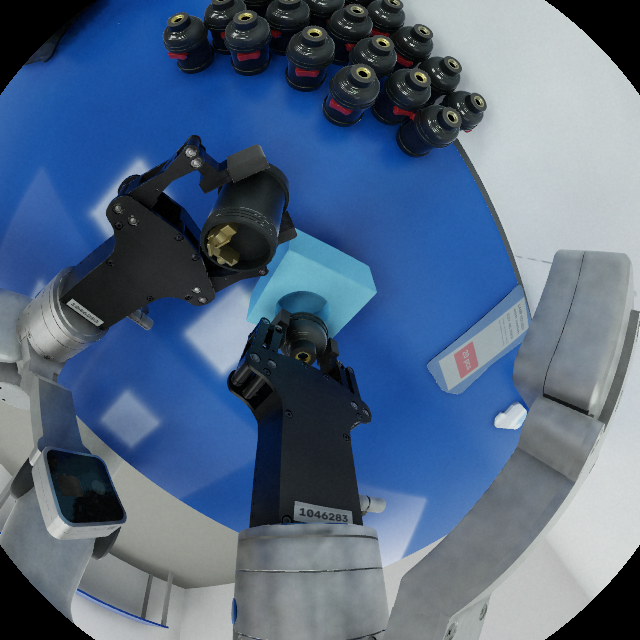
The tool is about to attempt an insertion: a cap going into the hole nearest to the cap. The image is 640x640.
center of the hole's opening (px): (302, 312)
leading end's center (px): (302, 333)
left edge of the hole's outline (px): (274, 312)
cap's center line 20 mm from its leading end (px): (302, 348)
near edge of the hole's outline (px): (302, 290)
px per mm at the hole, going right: 1.3
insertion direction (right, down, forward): [-0.05, -0.73, 0.69]
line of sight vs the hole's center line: 45 deg
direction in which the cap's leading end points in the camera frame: [-0.06, -0.52, 0.85]
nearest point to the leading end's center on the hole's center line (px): (302, 317)
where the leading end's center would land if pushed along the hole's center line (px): (302, 328)
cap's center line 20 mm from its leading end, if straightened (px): (302, 353)
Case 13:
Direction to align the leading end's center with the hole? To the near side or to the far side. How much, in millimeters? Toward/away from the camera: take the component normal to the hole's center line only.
19 mm to the near side
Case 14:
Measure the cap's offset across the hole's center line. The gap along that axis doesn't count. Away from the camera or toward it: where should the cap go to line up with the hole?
Toward it
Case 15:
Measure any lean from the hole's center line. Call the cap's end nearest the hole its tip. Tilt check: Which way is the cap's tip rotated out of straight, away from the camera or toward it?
The tip is rotated 15° away from the camera.
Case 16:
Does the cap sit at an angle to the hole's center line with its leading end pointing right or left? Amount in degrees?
0 deg
